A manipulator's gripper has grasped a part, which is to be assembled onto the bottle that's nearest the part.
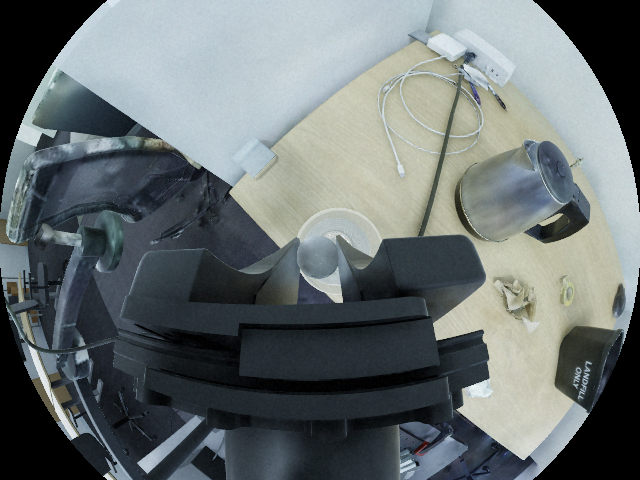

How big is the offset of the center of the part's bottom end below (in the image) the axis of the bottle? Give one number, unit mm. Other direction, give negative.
6
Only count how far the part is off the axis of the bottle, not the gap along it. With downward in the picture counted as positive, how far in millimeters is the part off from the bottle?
+6 mm
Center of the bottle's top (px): (334, 248)
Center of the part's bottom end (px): (318, 257)
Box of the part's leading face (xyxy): [297, 236, 339, 278]
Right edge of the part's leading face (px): (339, 257)
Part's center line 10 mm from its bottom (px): (317, 256)
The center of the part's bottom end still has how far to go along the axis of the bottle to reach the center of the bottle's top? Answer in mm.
Unclear from nearly end-on: roughly 5 to 22 mm. A side view would help.
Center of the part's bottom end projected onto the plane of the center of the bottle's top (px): (319, 257)
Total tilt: 4.5 degrees
